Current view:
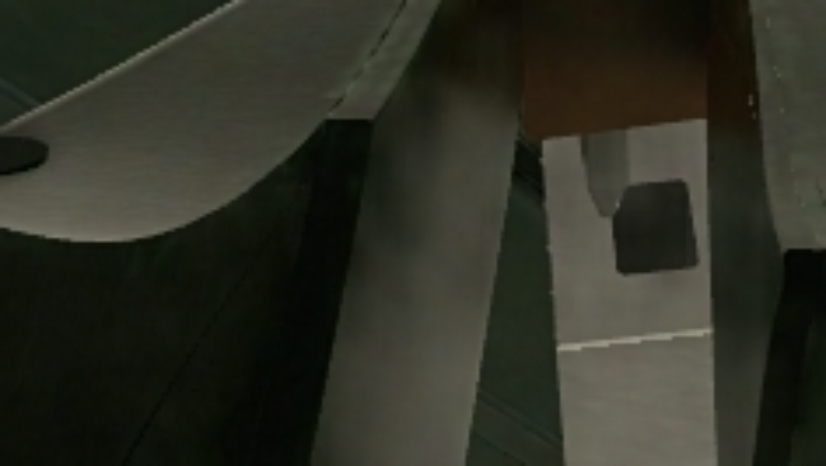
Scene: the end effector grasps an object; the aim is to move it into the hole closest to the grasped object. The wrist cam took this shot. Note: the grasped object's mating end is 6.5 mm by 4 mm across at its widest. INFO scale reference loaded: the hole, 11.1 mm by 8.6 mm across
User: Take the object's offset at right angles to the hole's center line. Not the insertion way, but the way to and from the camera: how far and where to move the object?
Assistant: 5 mm farther from the camera
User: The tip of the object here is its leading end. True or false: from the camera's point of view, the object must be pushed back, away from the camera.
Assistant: True
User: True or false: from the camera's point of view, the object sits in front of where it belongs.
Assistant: True
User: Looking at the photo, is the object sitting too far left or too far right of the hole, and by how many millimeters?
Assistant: Too far left, 5 mm
